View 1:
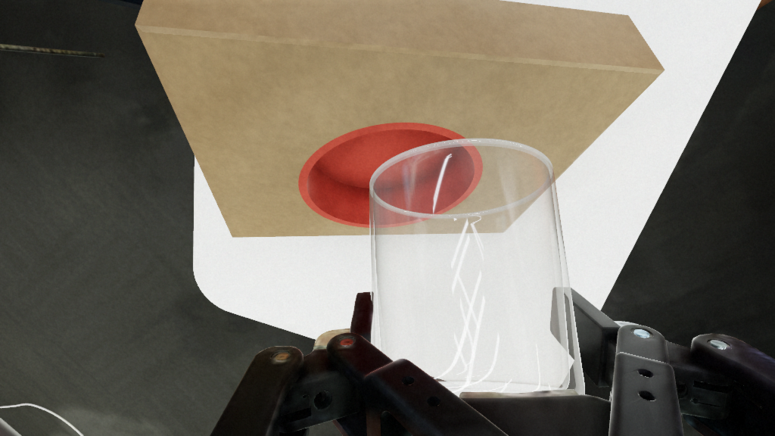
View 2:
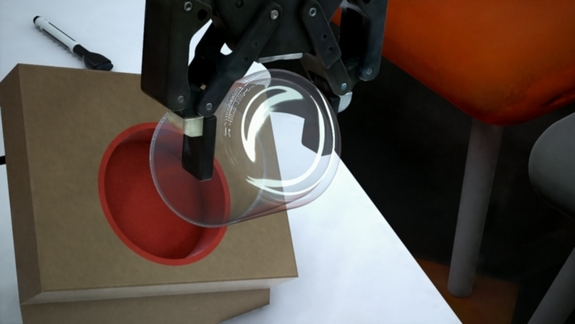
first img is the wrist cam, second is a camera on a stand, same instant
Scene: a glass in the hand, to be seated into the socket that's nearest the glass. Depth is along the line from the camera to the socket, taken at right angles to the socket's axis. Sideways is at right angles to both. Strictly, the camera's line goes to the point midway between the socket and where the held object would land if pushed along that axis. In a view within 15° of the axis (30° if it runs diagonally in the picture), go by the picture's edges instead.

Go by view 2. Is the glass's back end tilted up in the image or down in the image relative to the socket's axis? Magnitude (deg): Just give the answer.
Down, 7°

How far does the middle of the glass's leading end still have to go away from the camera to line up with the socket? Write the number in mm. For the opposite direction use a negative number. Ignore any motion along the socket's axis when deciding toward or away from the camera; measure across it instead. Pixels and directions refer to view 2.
-32

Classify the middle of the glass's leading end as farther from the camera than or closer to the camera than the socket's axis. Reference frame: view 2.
Farther

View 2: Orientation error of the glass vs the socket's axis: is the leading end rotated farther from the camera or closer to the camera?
Farther

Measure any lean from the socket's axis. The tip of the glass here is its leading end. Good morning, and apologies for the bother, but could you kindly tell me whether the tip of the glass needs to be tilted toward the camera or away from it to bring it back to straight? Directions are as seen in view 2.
Toward

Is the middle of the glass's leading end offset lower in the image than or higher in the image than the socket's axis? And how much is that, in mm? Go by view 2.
Higher, 2 mm
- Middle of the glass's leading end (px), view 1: x=457, y=184
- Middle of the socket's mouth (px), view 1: x=391, y=186
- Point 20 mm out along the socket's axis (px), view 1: x=395, y=221
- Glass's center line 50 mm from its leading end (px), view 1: x=465, y=294
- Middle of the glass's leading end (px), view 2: x=209, y=162
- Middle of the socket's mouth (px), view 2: x=167, y=192
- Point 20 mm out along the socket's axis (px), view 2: x=183, y=182
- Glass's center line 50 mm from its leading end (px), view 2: x=250, y=148
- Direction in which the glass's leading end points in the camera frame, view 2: [-0.54, 0.15, 0.83]
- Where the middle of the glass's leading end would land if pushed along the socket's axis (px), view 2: x=201, y=167
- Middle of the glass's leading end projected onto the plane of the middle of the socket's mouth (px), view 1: x=453, y=167

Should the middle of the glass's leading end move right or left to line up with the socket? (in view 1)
Left
